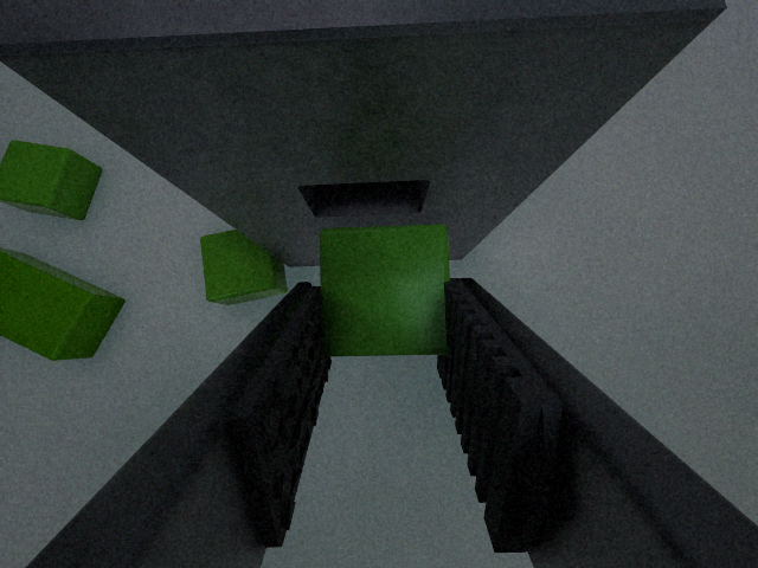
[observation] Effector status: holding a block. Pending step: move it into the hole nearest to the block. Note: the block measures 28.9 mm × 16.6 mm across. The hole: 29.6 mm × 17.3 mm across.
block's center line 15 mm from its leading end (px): (385, 293)
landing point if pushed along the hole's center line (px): (382, 203)
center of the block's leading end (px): (383, 233)
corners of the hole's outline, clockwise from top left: (296, 185), (431, 179), (420, 212), (315, 217)

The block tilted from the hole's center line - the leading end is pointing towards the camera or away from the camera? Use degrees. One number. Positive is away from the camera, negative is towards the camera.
-6

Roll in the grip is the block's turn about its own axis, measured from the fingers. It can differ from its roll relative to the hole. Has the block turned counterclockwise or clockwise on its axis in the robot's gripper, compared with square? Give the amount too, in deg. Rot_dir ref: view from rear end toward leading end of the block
2 degrees counterclockwise
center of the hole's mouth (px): (366, 200)
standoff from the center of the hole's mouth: 8 mm
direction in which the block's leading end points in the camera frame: [-0.02, -1.00, 0.07]

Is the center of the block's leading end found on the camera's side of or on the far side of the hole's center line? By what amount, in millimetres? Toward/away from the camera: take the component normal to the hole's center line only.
2 mm to the far side
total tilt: 6 degrees
